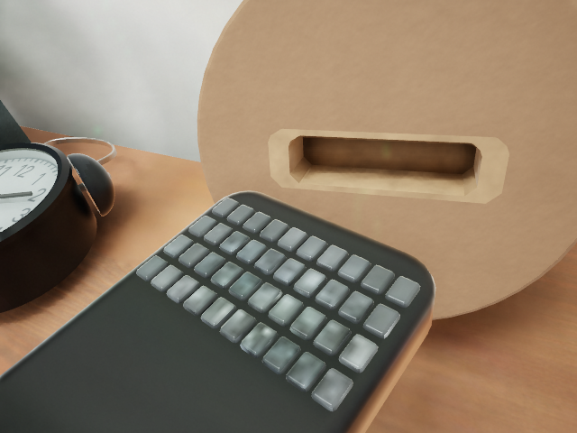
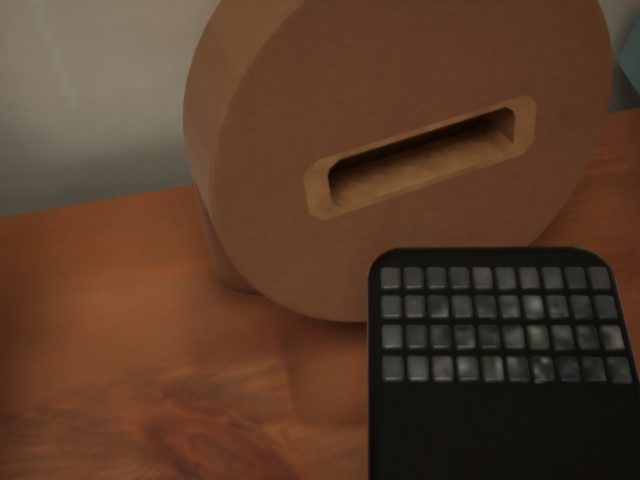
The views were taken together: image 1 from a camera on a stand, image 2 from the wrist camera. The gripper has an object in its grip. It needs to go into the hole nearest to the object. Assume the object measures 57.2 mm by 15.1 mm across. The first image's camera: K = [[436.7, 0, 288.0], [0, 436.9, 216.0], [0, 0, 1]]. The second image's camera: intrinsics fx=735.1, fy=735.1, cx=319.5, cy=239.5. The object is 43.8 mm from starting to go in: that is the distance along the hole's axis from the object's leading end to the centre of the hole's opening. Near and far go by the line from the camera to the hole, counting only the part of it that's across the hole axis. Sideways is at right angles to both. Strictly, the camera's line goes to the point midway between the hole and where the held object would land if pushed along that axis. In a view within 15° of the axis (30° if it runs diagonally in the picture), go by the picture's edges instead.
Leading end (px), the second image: (484, 257)
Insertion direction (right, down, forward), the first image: [0.29, -0.46, 0.84]

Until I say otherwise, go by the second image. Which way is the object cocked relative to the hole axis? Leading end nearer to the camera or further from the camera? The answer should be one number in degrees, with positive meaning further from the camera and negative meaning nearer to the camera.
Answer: -0.5
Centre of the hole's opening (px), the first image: (378, 164)
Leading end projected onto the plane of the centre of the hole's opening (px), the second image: (407, 166)
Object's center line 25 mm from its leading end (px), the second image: (494, 349)
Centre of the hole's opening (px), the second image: (424, 157)
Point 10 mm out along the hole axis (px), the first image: (374, 177)
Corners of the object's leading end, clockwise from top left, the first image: (251, 184), (433, 259), (428, 298), (259, 219)

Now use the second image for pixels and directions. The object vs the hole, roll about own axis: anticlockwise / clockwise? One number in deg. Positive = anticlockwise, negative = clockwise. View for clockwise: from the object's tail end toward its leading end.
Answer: -1.8
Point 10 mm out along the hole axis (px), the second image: (440, 175)
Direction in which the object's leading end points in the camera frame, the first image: [0.62, -0.58, 0.52]
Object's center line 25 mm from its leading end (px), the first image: (261, 310)

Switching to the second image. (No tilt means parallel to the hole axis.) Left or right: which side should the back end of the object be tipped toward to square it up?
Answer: Right

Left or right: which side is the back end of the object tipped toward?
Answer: Left
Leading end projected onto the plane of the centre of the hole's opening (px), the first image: (360, 167)
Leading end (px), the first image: (331, 236)

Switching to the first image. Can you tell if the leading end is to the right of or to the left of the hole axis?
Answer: Left
